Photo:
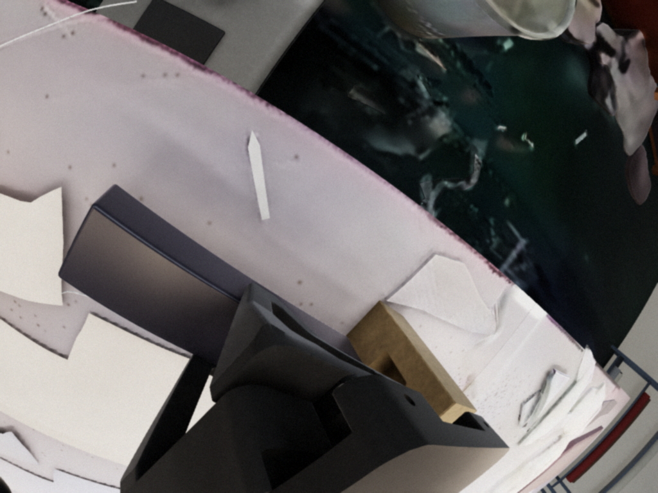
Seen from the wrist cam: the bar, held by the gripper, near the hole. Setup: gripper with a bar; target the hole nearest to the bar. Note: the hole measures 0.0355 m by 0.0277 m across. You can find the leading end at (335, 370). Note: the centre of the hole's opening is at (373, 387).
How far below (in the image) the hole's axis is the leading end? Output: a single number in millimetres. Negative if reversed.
-0.7
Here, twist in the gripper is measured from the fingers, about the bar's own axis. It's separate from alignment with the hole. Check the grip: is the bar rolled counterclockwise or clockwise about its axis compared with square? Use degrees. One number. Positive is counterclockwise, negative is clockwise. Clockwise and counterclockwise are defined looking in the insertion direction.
-2
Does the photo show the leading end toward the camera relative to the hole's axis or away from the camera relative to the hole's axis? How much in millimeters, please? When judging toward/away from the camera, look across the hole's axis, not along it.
away, 19.4 mm
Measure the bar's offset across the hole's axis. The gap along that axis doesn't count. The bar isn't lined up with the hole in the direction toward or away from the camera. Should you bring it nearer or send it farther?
Nearer
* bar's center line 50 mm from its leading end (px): (267, 338)
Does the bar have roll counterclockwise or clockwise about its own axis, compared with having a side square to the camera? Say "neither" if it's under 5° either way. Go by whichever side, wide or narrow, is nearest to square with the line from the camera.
clockwise
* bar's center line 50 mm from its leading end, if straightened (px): (263, 338)
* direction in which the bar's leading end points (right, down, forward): [0.65, 0.54, 0.53]
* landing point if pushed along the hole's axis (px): (351, 377)
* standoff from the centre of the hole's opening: 13.4 mm
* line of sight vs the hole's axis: 42°
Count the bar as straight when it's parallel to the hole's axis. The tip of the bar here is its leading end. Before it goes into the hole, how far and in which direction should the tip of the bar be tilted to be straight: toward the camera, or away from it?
5° toward the camera
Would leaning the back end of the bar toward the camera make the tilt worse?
Yes
